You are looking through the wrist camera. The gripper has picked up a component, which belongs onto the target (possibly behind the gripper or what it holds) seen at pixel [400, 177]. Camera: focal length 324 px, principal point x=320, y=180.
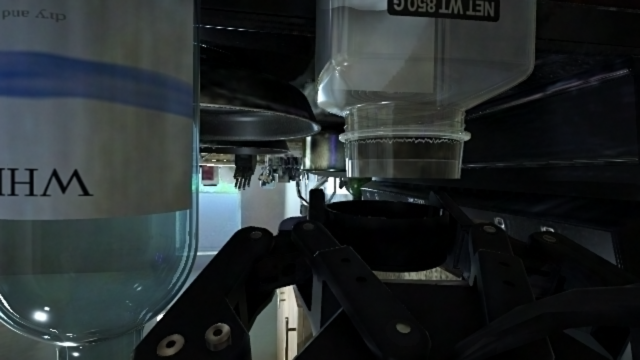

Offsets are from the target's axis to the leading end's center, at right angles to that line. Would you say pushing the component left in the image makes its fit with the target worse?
Yes
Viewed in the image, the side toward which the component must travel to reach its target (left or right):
Right
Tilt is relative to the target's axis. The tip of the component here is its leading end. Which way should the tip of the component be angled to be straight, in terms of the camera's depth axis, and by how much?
Away from the camera, 3°
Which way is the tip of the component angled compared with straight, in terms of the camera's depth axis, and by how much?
Toward the camera, 3°
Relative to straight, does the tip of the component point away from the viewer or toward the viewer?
toward
